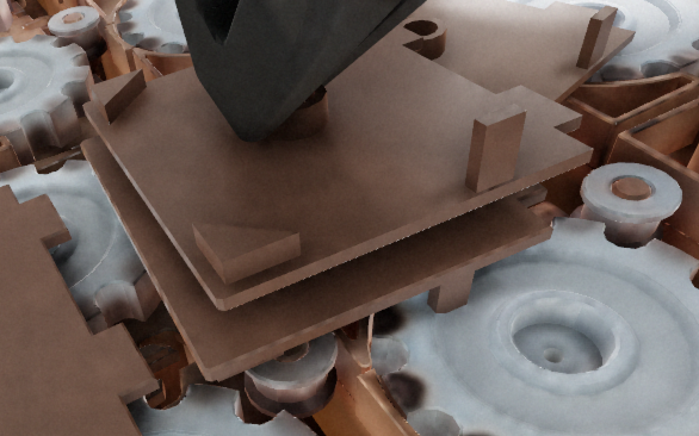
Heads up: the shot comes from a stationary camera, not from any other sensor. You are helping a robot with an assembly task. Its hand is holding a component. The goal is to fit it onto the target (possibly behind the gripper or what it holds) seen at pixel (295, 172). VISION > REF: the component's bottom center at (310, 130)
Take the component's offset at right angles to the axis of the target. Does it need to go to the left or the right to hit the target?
left
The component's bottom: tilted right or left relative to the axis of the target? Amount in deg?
Right, 1.3 deg
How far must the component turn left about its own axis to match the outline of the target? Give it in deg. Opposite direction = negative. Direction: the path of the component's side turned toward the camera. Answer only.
0.7
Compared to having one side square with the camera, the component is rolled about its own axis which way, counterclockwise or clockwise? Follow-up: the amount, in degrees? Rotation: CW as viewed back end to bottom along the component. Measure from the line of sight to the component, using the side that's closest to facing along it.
Counterclockwise, 27.1 deg
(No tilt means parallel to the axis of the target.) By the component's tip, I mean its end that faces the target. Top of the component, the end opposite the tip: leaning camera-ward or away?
Away
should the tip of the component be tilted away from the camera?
yes
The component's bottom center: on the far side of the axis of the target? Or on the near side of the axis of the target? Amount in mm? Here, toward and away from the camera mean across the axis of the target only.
Far side, 1.7 mm
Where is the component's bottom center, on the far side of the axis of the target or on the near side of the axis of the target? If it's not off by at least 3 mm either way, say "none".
none
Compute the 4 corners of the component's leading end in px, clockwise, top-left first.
(85, 115), (363, 20), (619, 151), (220, 315)
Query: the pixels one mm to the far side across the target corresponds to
4.0
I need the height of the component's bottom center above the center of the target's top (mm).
5.5 mm
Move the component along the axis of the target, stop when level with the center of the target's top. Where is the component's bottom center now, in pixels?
(310, 164)
